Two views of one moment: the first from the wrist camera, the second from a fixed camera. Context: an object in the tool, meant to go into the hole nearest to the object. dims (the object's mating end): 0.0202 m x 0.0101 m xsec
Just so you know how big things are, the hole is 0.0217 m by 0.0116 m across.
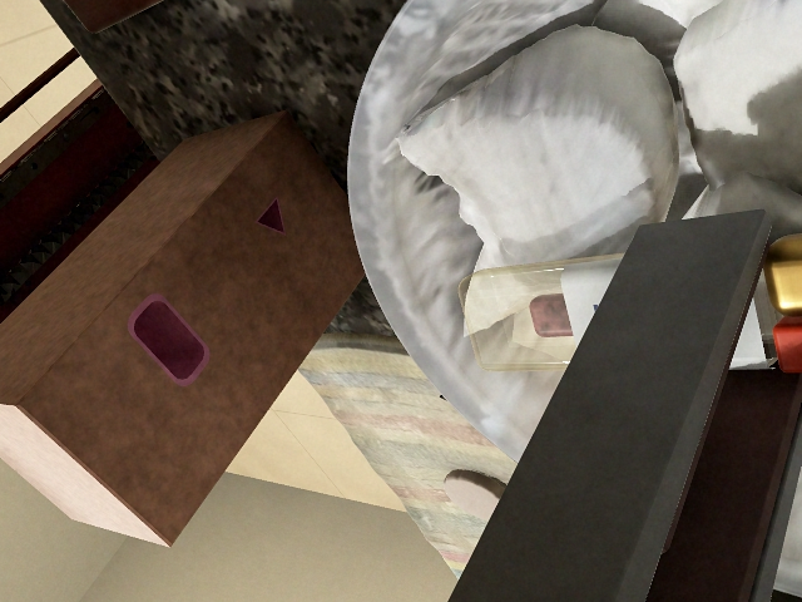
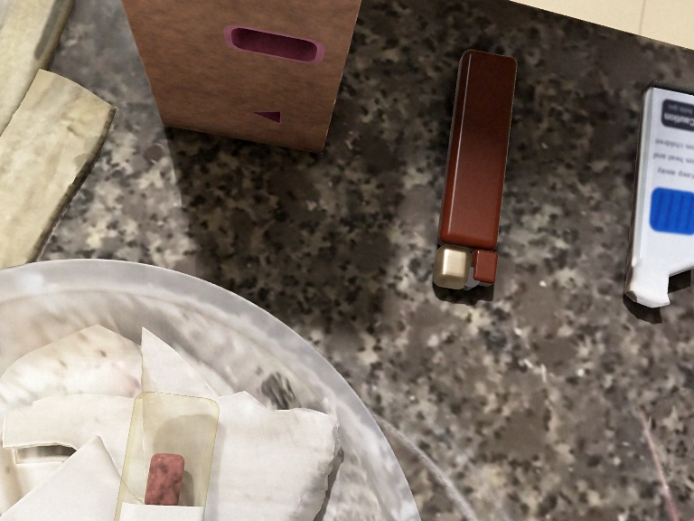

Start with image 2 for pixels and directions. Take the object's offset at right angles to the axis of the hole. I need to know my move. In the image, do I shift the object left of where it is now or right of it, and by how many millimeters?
Right of it, 7 mm
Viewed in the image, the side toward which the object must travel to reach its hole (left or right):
Right
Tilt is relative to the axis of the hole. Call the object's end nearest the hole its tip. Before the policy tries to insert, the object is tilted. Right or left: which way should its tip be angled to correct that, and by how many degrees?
Right, 2 degrees
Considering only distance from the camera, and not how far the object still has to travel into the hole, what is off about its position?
It is too far from the camera
